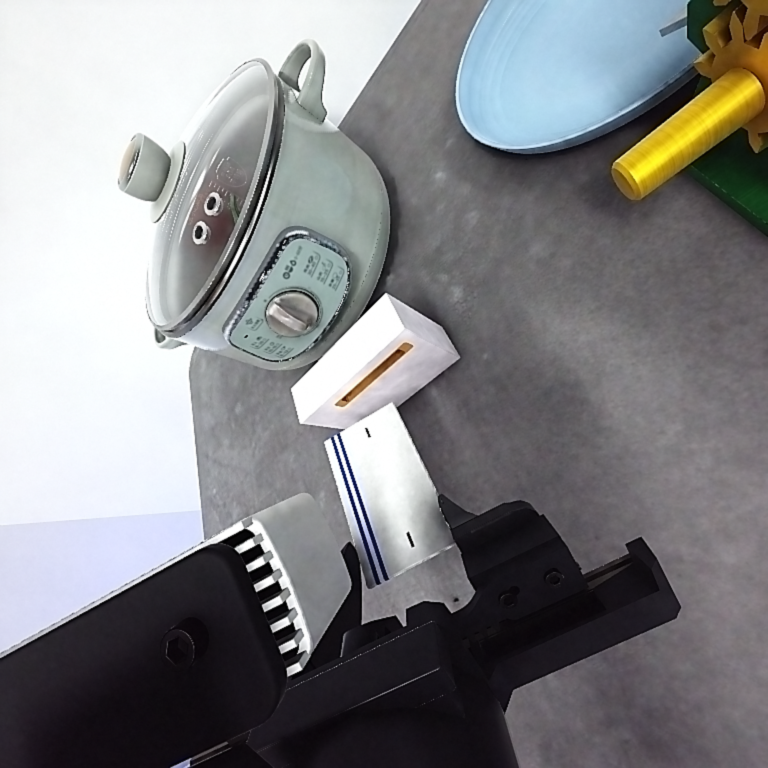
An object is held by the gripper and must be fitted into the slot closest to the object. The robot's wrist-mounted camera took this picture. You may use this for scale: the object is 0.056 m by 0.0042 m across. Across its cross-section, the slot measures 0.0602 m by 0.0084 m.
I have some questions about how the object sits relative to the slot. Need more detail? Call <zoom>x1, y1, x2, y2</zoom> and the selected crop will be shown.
<zoom>150, 300, 460, 610</zoom>
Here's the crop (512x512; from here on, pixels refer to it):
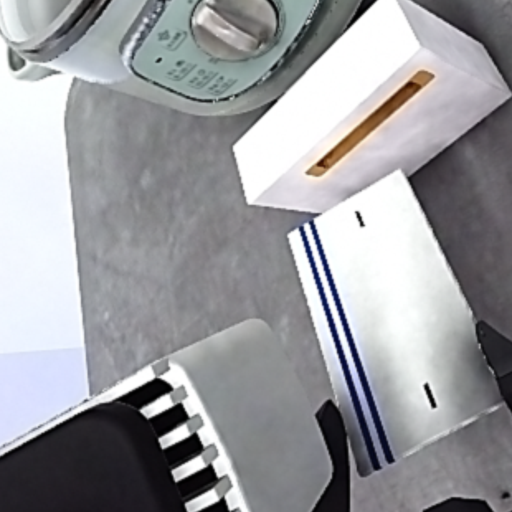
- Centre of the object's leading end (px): (344, 202)
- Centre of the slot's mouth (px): (366, 127)
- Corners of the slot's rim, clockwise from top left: (314, 165), (410, 80), (423, 86), (328, 168)
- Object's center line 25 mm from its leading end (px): (364, 252)
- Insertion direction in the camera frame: [-0.34, -0.79, 0.50]
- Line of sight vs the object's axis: 57°
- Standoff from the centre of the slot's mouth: 23 mm
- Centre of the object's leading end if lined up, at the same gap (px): (384, 171)
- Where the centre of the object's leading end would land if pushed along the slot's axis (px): (328, 158)
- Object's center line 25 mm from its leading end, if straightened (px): (364, 255)
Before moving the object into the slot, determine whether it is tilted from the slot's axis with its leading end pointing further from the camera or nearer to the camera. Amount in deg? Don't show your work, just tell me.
7° further
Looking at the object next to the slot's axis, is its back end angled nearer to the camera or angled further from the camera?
Nearer
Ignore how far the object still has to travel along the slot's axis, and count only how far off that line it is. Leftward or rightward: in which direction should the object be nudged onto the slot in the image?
Rightward
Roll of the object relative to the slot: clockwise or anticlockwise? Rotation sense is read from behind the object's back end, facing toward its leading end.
Clockwise
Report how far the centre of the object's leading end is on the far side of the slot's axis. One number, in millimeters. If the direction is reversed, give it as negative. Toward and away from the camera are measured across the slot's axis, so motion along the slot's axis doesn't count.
13
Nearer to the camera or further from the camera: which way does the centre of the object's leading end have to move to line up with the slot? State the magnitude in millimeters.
13 mm nearer
